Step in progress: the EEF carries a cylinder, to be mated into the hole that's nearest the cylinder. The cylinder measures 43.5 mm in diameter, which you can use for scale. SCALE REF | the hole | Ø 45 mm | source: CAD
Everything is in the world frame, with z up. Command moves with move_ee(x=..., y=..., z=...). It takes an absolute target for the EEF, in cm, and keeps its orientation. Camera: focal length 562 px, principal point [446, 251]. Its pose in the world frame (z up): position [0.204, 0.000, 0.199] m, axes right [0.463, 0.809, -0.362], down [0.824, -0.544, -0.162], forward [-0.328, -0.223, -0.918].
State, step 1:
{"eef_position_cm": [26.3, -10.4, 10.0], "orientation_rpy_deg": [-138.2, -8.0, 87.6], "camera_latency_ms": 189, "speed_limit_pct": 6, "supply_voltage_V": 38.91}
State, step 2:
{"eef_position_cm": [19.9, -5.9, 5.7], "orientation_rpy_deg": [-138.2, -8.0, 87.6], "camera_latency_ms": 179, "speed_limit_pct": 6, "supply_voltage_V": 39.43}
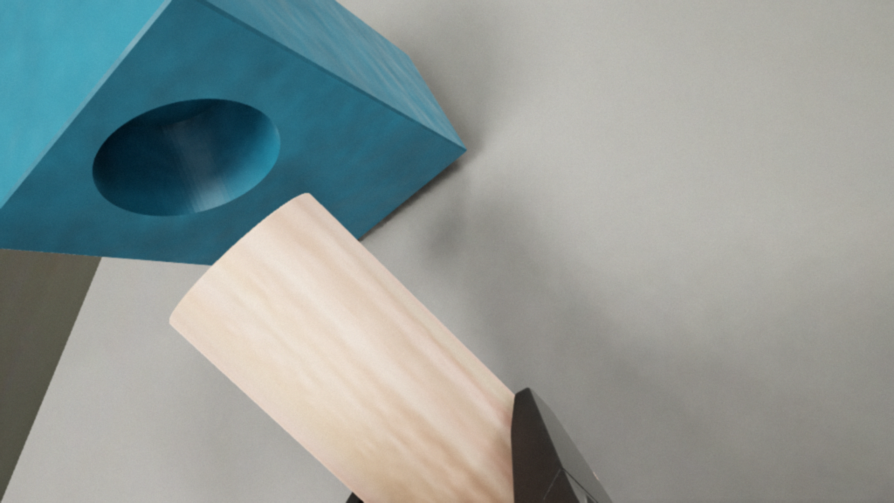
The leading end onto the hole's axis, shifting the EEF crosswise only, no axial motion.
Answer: move_ee(x=19.9, y=-6.1, z=5.8)
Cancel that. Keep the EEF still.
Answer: move_ee(x=19.9, y=-5.9, z=5.7)
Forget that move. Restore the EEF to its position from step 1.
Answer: move_ee(x=26.3, y=-10.4, z=10.0)
